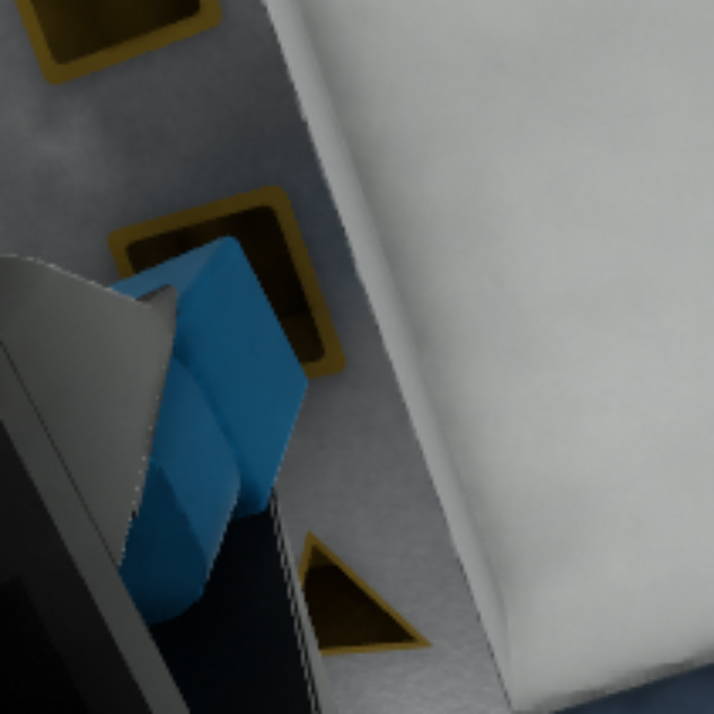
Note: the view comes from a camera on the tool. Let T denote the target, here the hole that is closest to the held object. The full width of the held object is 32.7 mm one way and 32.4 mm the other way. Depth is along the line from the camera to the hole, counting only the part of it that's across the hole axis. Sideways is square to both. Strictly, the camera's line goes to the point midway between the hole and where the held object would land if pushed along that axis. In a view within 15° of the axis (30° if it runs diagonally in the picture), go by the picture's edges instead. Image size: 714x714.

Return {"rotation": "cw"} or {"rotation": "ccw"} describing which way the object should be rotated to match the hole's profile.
{"rotation": "cw"}

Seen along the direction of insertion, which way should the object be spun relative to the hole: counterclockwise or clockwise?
It should be spun clockwise.

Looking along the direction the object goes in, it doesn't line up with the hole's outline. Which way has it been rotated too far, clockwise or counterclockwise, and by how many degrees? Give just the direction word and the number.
counterclockwise 7

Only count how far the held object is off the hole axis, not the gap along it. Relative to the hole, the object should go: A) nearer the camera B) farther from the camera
A

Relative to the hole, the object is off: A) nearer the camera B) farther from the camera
B
